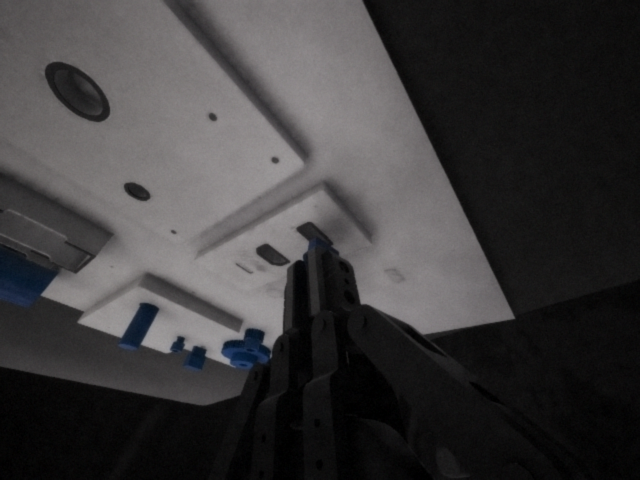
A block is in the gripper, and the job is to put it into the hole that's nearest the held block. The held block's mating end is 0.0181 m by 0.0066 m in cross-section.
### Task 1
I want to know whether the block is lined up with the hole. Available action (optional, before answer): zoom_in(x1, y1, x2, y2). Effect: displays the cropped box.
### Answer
zoom_in(280, 200, 380, 300)
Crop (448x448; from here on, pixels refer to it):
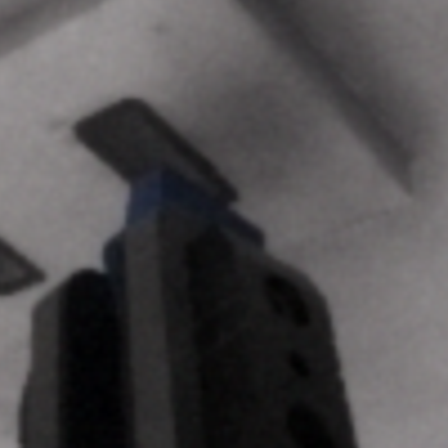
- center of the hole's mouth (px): [158, 164]
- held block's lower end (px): [198, 210]
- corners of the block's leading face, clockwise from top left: [129, 187], [162, 160], [266, 233], [231, 257]
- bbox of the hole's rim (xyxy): [89, 109, 223, 213]
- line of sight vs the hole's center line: 49 degrees
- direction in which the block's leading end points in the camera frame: [0.06, -0.66, 0.75]
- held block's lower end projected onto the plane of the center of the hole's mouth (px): [202, 166]
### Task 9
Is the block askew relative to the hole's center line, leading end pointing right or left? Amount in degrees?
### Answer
left, 1 degree
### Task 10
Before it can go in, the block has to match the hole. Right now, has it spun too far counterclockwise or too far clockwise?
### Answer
counterclockwise
